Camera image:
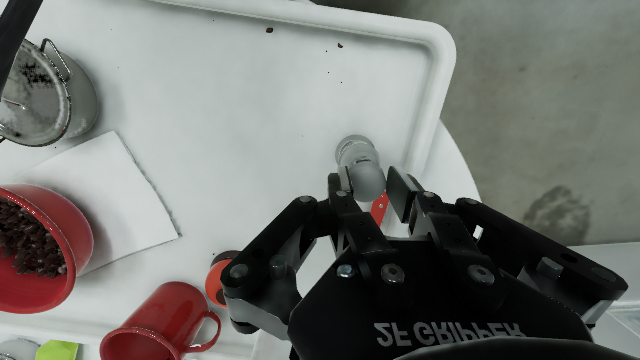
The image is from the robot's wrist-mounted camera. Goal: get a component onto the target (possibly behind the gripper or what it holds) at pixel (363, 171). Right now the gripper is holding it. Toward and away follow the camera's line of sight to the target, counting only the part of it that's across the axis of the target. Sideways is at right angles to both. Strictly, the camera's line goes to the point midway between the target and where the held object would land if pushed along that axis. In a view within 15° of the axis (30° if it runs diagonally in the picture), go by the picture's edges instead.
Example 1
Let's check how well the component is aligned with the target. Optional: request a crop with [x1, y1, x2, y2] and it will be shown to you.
[310, 130, 410, 230]
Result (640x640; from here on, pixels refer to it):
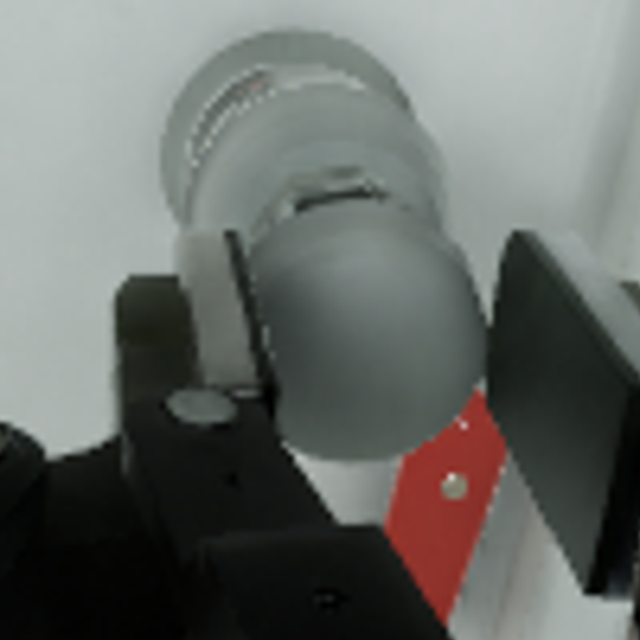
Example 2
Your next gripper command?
Swing the component's tail end 6° closer to the camera, pivoting on its leading end. Shift the component 2.3 mm right and 2.7 mm farther from the camera. Then guide it straight on.
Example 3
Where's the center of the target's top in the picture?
(340, 263)
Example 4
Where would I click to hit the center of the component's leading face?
(348, 325)
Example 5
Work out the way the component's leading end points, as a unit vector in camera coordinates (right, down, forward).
[-0.02, -0.39, 0.92]
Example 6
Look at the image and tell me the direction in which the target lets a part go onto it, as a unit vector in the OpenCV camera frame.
[0.04, -0.31, 0.95]
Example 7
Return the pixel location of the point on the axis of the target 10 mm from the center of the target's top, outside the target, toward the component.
(350, 284)
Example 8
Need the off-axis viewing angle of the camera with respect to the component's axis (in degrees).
26°
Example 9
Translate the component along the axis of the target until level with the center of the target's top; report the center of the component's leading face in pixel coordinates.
(316, 253)
